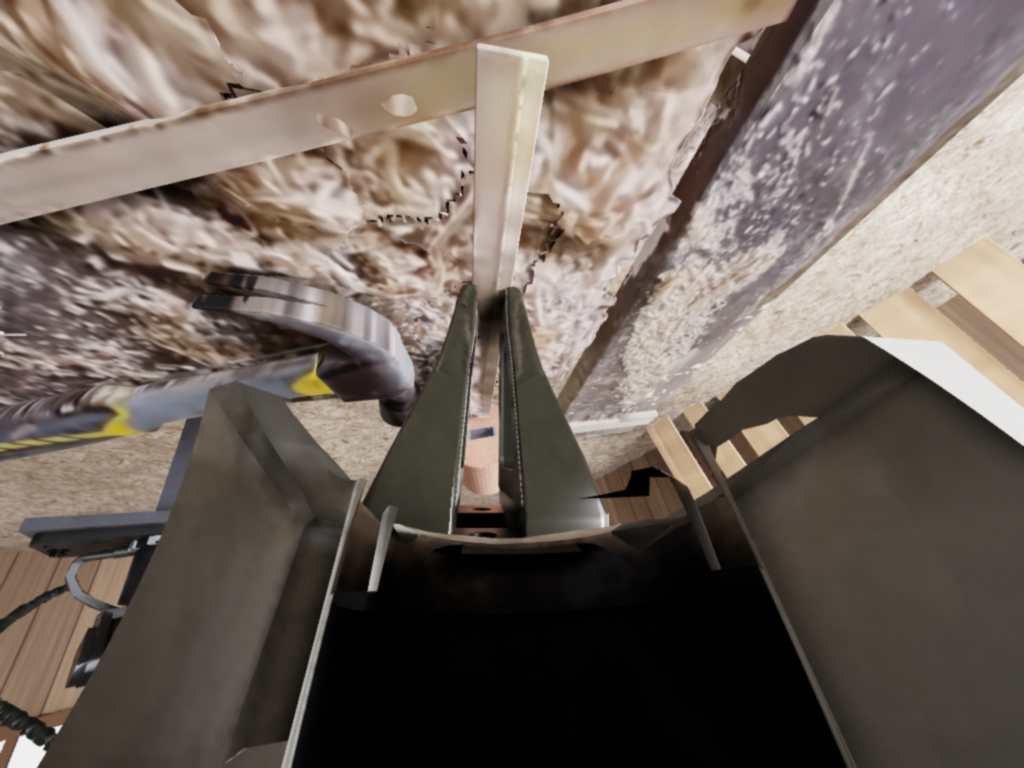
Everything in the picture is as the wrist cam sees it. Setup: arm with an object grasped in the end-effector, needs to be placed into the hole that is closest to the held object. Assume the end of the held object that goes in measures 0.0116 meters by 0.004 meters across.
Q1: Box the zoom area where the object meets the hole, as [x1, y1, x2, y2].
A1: [430, 370, 530, 470]
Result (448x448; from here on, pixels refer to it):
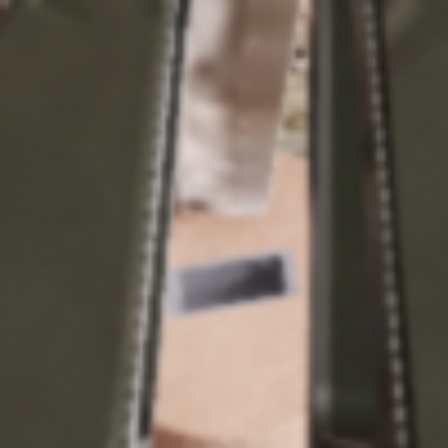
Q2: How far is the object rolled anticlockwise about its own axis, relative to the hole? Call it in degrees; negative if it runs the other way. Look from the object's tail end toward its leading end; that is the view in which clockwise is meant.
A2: -12
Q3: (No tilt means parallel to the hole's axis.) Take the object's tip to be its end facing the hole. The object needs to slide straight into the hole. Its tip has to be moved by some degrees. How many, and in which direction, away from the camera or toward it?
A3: 3 degrees, away from the camera.
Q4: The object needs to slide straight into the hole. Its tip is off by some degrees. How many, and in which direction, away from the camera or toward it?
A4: 3 degrees, toward the camera.
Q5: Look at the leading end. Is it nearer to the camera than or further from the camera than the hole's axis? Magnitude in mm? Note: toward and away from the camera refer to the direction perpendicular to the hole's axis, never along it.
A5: further, 9.7 mm
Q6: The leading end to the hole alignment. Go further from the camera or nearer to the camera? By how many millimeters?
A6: nearer, 9.7 mm
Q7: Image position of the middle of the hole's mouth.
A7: (231, 283)
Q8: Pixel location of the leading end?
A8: (223, 201)
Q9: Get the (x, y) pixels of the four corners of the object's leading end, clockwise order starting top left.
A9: (180, 185), (268, 190), (267, 218), (178, 213)
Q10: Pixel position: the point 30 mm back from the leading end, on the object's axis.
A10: (236, 57)
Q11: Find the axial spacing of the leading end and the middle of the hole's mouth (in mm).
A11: 2.3 mm
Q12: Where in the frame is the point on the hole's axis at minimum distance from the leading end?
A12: (230, 275)
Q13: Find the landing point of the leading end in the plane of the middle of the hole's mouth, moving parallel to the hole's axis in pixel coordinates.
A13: (224, 210)
